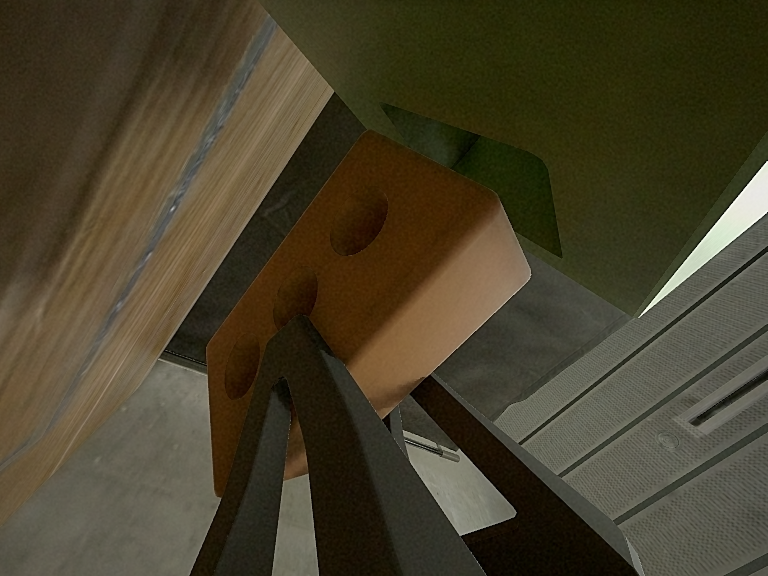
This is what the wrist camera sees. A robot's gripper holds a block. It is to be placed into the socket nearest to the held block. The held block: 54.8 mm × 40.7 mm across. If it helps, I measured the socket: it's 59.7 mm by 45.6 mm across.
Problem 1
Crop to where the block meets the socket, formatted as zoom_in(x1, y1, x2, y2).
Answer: zoom_in(320, 0, 730, 410)
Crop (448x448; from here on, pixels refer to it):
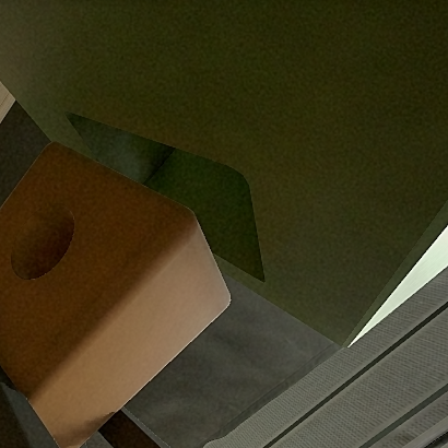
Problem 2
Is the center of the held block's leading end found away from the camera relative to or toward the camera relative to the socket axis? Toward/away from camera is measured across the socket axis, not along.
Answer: toward
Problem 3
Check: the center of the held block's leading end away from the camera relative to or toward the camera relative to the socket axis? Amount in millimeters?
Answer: toward, 3.8 mm
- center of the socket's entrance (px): [161, 195]
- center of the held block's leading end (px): [142, 214]
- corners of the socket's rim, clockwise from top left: [60, 108], [247, 172], [265, 284], [129, 203]
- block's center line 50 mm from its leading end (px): [28, 344]
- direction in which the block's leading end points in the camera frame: [0.65, -0.73, -0.22]
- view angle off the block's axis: 79 degrees
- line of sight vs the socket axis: 75 degrees
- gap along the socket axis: 7.7 mm
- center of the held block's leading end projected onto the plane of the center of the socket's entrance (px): [162, 190]
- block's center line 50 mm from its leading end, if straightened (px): [29, 345]
